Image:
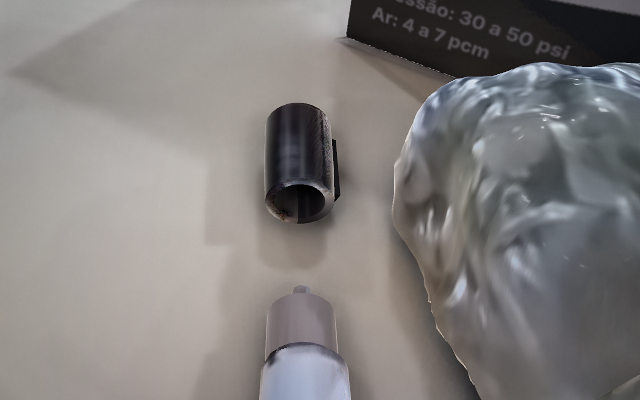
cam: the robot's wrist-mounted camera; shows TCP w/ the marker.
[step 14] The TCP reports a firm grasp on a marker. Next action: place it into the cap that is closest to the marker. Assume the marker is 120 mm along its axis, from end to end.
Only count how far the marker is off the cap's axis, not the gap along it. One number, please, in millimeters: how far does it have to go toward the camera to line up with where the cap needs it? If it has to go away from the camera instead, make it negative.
+2.7 mm
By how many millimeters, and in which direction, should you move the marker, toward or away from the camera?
2.7 mm toward the camera
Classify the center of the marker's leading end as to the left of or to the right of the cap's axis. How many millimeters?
right, 0.2 mm
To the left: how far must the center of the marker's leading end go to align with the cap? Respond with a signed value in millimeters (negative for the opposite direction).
+0.2
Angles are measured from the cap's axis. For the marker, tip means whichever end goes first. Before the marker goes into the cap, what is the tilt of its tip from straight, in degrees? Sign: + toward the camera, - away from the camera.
-10°
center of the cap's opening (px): [299, 201]
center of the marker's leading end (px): [301, 287]
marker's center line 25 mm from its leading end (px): [302, 372]
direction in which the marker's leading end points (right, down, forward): [-0.04, -0.59, 0.80]
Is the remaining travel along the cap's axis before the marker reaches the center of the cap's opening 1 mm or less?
no
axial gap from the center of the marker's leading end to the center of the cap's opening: 26.2 mm
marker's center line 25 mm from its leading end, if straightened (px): [302, 384]
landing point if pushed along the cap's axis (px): [300, 208]
